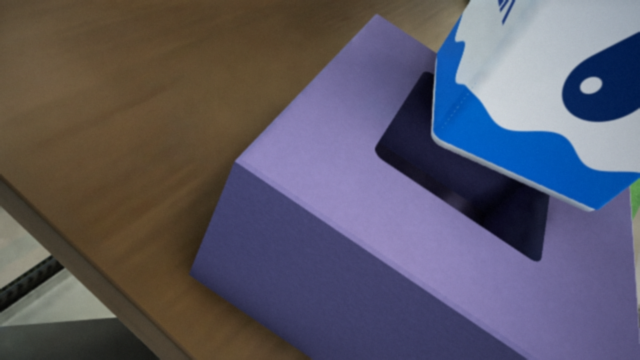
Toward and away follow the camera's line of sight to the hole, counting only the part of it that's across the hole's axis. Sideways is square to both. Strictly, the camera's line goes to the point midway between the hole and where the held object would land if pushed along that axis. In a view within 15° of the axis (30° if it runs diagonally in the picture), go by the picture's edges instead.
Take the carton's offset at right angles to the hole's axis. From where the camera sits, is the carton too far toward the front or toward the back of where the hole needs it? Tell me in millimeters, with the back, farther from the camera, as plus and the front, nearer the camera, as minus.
+6 mm
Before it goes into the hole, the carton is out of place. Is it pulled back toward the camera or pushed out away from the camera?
Pushed out
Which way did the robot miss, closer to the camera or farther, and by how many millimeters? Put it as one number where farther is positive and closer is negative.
+6 mm
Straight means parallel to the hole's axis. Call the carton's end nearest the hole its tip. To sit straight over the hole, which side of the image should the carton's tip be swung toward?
Left
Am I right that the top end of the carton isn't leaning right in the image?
Yes
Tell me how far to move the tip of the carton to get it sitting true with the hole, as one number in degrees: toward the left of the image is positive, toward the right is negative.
3°
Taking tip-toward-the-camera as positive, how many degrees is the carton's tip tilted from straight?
2 degrees
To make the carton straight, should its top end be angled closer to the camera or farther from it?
It should be angled closer to the camera.
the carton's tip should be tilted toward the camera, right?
no
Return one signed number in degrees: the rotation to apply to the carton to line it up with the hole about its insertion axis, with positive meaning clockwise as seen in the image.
13
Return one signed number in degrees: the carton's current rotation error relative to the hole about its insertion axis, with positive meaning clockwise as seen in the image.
-13
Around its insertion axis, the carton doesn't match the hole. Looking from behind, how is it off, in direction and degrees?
Counter-clockwise by 13°
